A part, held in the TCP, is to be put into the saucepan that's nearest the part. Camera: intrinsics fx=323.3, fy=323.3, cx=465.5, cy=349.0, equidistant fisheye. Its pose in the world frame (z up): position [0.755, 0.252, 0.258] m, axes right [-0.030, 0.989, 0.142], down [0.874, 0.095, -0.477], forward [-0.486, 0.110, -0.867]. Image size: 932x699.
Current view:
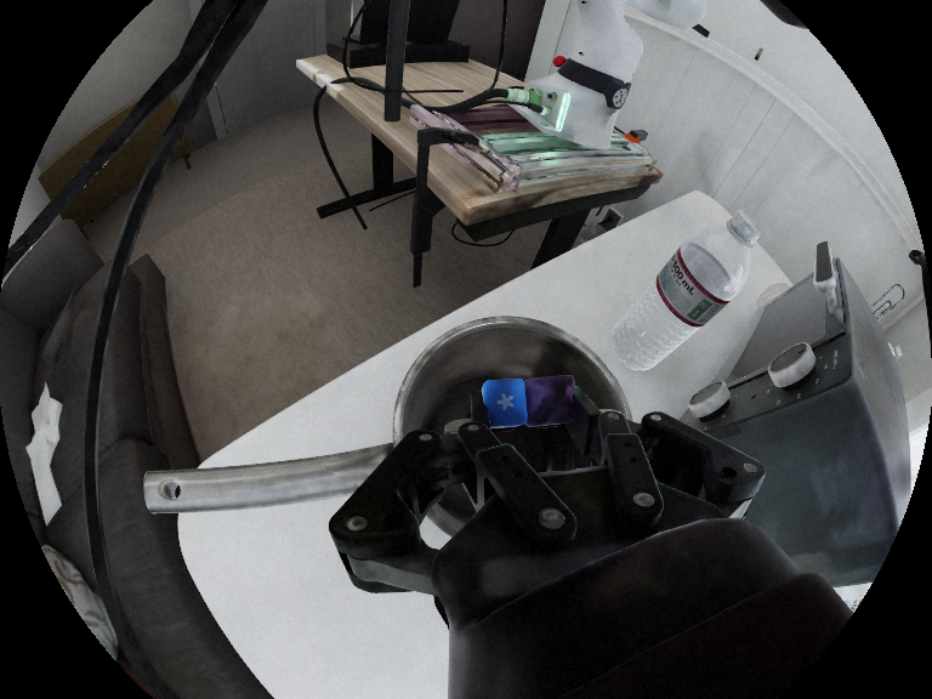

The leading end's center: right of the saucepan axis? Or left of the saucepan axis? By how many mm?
Left, 6.2 mm

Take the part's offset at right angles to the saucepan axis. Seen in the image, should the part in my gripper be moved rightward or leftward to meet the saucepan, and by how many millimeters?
Rightward, 6.2 mm

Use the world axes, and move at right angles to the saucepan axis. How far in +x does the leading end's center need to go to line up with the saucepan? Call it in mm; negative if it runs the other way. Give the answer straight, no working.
8.1

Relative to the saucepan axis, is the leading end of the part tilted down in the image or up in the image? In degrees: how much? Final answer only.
Up, 11°

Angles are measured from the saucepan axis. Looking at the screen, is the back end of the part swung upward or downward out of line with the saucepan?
downward

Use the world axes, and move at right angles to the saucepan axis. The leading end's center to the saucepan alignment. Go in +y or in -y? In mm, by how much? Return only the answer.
+y, 6.4 mm

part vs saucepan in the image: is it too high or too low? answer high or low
high

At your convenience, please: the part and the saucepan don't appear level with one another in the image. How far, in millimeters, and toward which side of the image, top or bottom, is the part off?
Toward the top, 8.3 mm

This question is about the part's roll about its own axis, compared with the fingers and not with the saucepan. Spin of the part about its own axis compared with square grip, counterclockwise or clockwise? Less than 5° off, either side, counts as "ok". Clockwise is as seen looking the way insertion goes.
ok

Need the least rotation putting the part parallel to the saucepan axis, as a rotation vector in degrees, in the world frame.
[-7, -12, 0]

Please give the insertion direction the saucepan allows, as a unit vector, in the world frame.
[0.00, 0.00, -1.00]

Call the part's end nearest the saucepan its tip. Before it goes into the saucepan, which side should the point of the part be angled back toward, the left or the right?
It should be angled back toward the left.

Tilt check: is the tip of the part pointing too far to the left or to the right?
right

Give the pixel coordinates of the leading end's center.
[521, 407]

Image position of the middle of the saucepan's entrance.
[527, 425]

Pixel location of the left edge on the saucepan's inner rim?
[401, 420]

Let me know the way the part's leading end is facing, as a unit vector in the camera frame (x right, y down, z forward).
[0.00, 0.30, 0.95]

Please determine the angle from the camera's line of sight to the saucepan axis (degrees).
24°

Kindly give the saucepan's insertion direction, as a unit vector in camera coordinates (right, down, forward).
[-0.14, 0.48, 0.87]

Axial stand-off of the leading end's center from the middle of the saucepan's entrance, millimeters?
8.4 mm

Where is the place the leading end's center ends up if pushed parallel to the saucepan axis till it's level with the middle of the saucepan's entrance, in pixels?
[517, 412]
